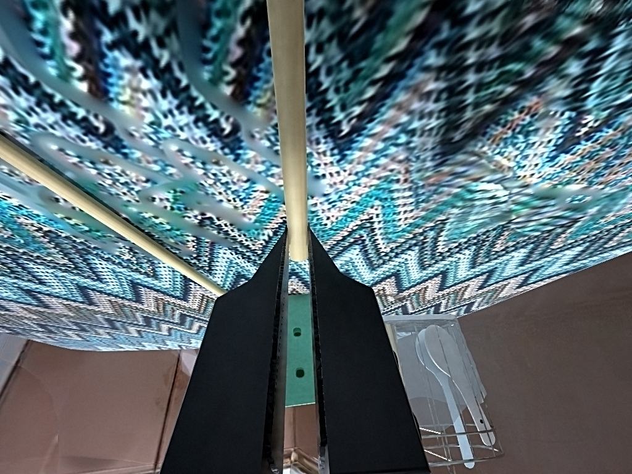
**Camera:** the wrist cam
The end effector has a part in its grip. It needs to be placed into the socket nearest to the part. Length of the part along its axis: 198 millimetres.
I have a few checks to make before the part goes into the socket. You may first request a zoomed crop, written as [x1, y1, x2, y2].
[170, 170, 420, 420]
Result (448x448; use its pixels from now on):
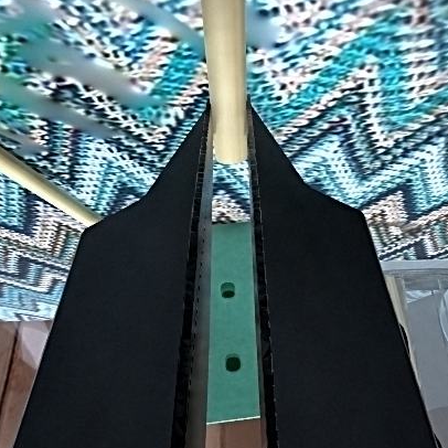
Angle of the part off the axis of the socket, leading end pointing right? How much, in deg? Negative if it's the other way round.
2
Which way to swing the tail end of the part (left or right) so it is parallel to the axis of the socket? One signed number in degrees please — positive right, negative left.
2
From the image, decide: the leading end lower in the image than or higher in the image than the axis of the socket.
Lower
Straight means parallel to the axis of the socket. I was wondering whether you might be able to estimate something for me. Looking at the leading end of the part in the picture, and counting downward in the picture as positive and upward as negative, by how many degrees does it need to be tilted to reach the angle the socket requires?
-16°
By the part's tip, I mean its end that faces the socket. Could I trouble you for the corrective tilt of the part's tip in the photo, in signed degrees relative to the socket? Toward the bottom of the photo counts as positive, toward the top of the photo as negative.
-16°
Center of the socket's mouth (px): (227, 290)
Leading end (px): (231, 155)
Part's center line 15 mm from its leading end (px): (228, 94)
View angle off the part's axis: 44°
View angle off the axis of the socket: 11°
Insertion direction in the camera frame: [-0.04, 0.52, 0.85]
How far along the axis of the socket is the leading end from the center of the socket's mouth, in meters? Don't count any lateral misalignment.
Can't tell exactly when looking along the axis: about 0.1450 to 0.1690 m. A look from the side would help.
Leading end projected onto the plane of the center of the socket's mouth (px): (235, 303)
